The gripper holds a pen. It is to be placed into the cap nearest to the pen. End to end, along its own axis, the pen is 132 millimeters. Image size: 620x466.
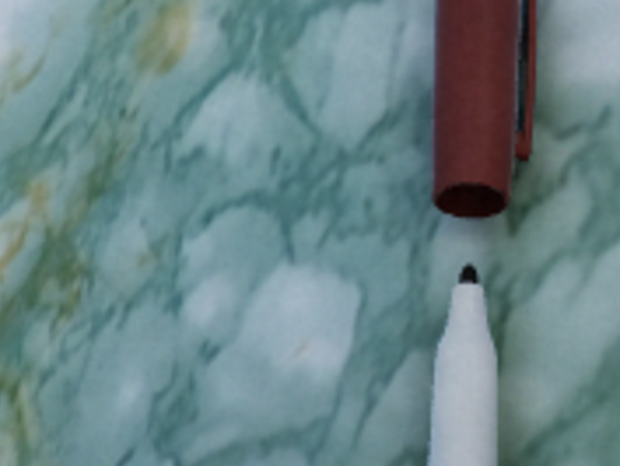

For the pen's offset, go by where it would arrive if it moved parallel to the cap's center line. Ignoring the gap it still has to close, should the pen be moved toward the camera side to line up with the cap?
Yes
